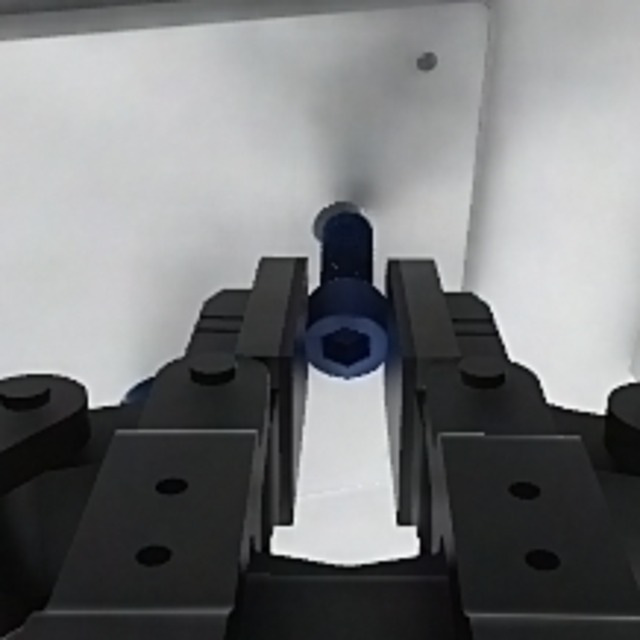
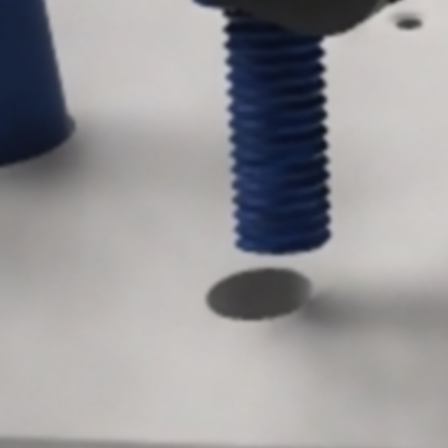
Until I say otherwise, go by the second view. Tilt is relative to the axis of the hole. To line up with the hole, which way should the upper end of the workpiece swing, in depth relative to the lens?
Toward the lens
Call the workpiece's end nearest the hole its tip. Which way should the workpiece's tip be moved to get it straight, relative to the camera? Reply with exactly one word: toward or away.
away
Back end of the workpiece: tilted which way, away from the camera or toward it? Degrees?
Away from the camera, 12°
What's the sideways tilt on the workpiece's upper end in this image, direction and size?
Right, 5°
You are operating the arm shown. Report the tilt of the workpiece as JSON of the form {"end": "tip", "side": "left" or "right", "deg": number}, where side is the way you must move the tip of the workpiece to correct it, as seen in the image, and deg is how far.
{"end": "tip", "side": "right", "deg": 5}
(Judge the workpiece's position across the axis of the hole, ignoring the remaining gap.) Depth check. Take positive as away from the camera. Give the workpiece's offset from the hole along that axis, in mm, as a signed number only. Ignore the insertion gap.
-1
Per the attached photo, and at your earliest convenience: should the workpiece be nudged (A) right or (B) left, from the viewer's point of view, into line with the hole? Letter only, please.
B
